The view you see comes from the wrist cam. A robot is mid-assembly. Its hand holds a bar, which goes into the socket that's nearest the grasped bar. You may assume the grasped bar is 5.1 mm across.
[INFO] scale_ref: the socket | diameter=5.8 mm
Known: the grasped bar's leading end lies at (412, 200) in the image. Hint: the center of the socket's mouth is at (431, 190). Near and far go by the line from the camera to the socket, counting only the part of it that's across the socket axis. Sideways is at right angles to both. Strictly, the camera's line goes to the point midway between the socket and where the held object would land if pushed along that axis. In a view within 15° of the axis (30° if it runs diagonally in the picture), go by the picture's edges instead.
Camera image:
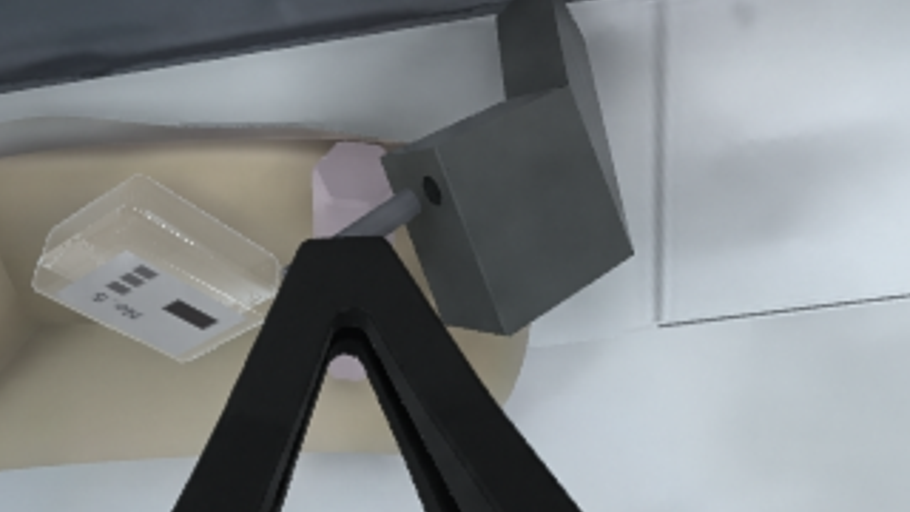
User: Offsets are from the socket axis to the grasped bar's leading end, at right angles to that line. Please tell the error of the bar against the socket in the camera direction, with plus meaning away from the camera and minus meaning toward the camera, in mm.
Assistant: +4.3 mm
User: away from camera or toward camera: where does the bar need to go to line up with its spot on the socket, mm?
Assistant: toward camera, 4.3 mm
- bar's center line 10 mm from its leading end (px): (369, 229)
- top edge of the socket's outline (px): (424, 175)
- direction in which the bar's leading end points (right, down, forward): [0.72, -0.39, 0.57]
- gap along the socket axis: 2.1 mm
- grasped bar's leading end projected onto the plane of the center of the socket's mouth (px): (422, 195)
